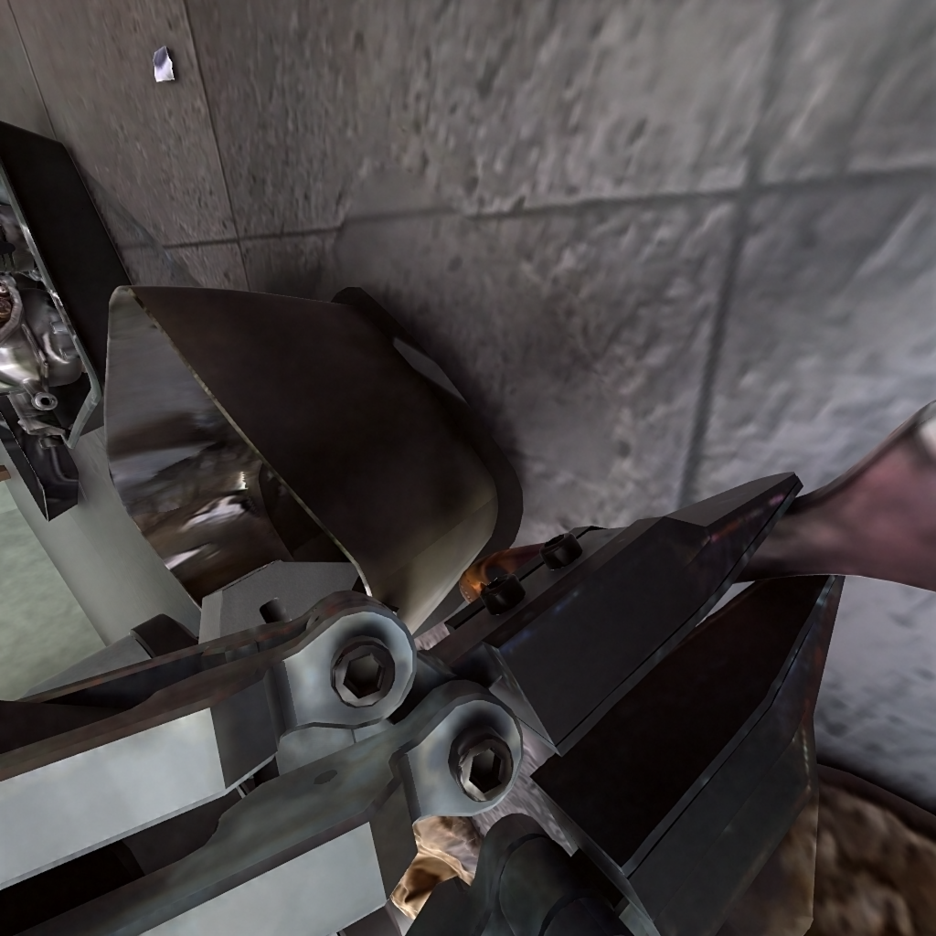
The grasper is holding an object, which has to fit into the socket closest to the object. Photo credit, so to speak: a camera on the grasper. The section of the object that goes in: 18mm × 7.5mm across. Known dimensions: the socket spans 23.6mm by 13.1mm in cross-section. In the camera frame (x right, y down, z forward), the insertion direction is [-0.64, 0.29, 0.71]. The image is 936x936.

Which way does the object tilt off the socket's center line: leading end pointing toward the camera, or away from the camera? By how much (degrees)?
away, 7 degrees

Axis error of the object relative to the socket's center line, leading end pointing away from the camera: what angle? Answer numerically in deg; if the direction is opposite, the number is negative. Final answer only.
7

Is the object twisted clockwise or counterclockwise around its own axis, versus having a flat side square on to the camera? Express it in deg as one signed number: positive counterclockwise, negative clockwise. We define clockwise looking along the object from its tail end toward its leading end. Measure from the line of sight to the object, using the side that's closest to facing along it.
26

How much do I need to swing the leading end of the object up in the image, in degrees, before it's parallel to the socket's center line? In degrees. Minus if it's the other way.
0

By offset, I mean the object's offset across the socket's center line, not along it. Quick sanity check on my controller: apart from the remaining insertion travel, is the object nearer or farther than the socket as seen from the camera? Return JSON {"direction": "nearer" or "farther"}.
{"direction": "farther"}

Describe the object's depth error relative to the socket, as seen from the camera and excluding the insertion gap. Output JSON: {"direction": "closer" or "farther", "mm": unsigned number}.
{"direction": "farther", "mm": 3}

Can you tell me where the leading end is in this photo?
(468, 589)

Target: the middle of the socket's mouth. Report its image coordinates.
(277, 619)

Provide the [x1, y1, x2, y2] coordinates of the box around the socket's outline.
[257, 595, 296, 643]

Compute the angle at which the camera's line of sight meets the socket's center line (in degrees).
18 degrees

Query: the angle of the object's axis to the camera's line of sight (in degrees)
33 degrees

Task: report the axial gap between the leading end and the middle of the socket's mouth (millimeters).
173 mm

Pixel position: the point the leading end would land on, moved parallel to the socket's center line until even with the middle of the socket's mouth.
(283, 618)

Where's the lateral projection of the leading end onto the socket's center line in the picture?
(461, 589)

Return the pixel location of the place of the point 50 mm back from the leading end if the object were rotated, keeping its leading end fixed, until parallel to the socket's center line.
(598, 568)
